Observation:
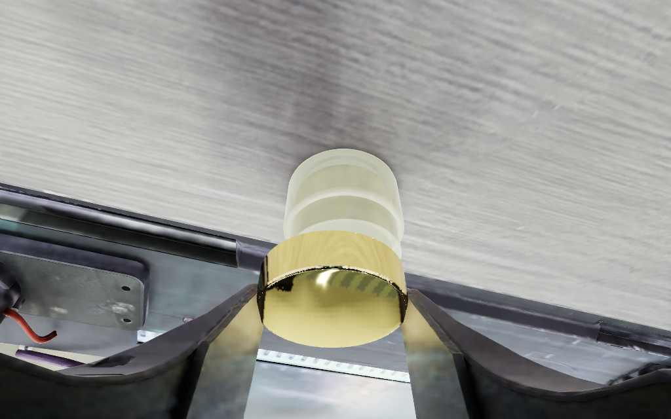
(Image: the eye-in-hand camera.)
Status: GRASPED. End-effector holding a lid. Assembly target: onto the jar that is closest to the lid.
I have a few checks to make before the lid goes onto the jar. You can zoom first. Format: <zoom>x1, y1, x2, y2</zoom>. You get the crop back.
<zoom>220, 160, 440, 380</zoom>
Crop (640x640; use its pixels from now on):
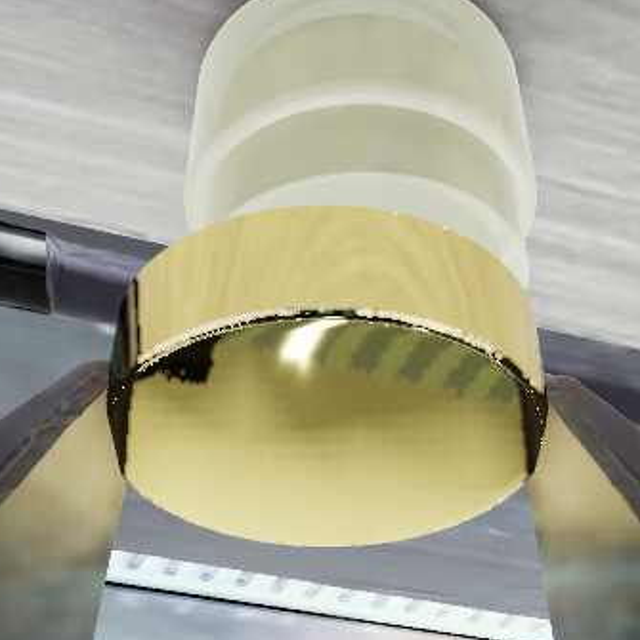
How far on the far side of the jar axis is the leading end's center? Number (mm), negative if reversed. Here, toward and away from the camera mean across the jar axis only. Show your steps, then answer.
Leading end at [326, 343], jar at [361, 286]
Gap along the axis ≈ 12.7 mm
Pushed straight on, it lands at [327, 268]
Its miss has a component of 18.3 px toward the camera
Scale that way ≈ 4.37 px/mm
Offset = 18.3 / 4.37 = 4.2 mm
Answer: -4.2
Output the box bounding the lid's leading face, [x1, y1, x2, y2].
[117, 204, 535, 449]
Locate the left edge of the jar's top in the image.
[194, 288]
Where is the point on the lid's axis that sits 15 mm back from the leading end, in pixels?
[325, 443]
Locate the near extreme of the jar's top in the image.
[362, 170]
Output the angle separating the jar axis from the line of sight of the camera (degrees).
52°
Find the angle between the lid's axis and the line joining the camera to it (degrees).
55°
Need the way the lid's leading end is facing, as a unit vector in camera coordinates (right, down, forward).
[0.00, -0.70, 0.71]
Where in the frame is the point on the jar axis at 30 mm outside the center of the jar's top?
[366, 477]
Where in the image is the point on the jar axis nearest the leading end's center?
[363, 360]
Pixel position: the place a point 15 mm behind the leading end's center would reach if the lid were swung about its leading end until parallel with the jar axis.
[326, 443]
